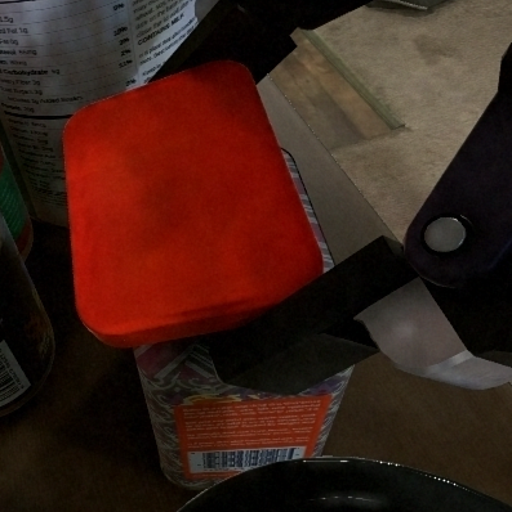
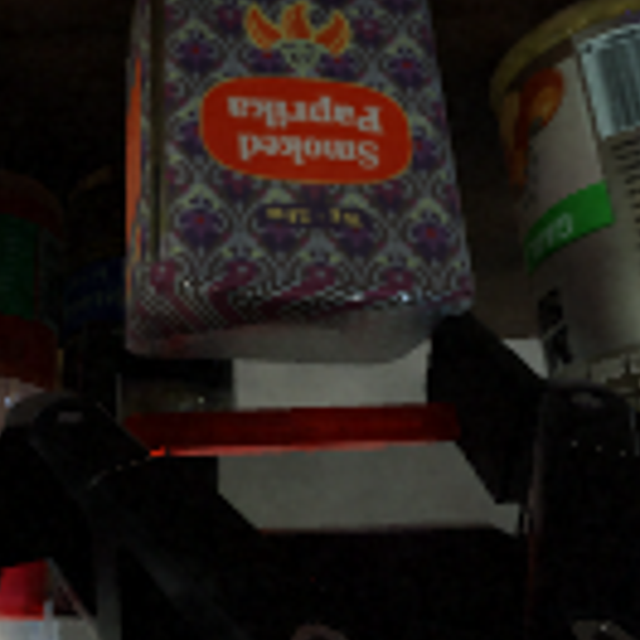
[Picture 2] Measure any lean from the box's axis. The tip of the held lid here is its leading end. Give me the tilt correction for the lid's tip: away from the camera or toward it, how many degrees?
Away from the camera, 11°

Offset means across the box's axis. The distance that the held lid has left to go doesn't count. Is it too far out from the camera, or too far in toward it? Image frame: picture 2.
Too far out from the camera, 7.9 mm.

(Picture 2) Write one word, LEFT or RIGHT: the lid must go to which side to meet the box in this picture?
RIGHT

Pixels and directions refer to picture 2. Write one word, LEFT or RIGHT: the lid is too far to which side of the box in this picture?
LEFT
